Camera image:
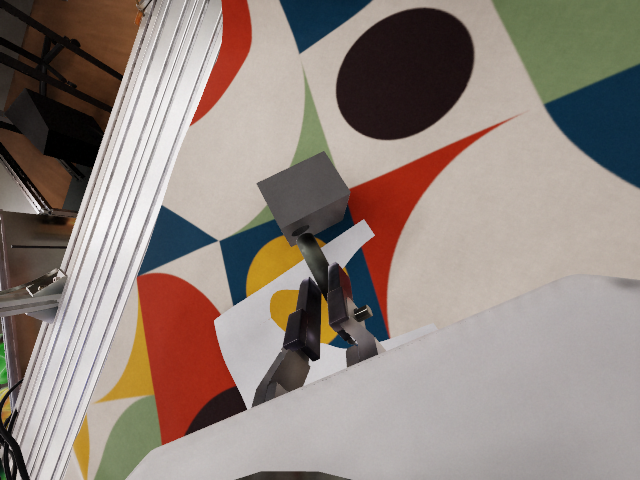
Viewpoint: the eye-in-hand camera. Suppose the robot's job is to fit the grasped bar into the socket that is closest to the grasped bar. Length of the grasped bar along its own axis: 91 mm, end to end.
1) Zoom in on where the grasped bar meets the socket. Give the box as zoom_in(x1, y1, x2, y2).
zoom_in(250, 200, 350, 300)
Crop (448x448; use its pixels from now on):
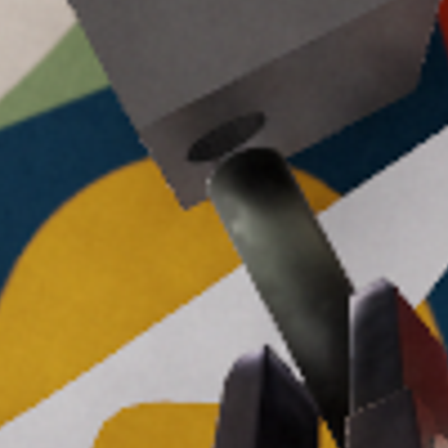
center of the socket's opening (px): (226, 138)
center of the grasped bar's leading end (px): (234, 155)
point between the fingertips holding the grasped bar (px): (338, 352)
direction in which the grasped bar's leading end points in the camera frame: [-0.47, -0.86, 0.20]
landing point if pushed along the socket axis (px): (224, 136)
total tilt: 2 degrees
